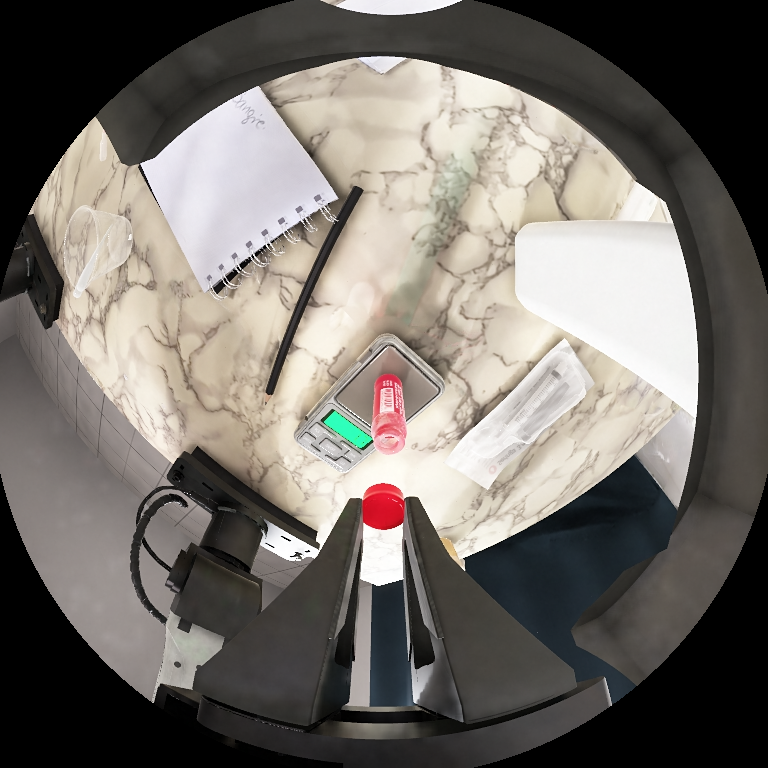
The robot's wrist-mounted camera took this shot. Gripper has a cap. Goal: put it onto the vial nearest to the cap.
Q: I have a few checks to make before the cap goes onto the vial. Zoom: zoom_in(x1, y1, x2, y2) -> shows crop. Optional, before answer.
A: zoom_in(250, 380, 420, 550)
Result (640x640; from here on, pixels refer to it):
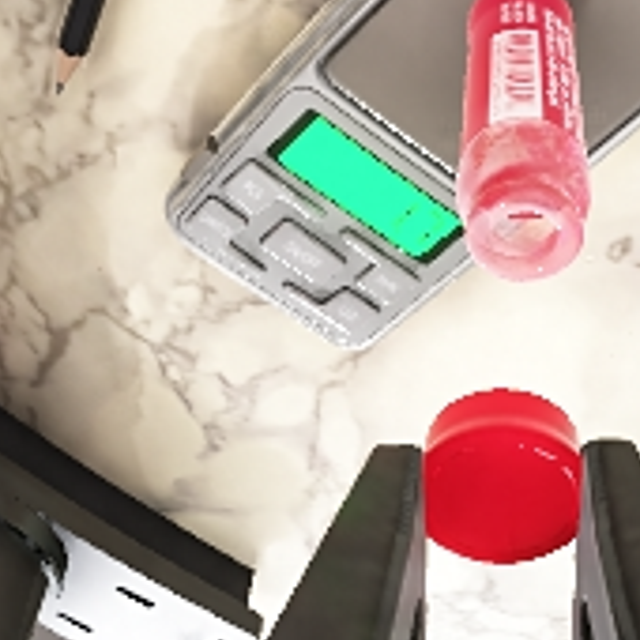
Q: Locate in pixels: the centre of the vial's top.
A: (524, 241)
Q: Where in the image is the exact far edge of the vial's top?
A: (524, 285)
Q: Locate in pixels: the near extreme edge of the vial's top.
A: (524, 194)
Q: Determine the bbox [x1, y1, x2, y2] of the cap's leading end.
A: [425, 385, 579, 503]
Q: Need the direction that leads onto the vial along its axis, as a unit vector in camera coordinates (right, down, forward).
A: [0.00, -0.47, 0.88]
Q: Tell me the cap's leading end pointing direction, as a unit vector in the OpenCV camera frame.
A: [0.00, -0.24, 0.97]
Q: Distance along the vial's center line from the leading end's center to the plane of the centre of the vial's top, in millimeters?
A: 35 mm
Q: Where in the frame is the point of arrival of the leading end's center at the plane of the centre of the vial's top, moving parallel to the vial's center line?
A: (504, 232)
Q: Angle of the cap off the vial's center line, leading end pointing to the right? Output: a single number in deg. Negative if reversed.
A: 0
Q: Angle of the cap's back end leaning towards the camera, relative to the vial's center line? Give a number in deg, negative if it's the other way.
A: 14
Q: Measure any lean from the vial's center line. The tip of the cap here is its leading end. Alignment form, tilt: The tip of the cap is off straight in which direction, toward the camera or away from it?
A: The tip is off straight by 14° away from the camera.
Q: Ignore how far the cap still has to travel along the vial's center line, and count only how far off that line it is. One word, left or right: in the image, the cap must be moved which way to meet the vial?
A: right
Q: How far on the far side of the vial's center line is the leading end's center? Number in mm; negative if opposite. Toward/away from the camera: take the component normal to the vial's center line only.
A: -2
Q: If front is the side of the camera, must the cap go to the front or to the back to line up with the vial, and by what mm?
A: To the back, 2 mm.
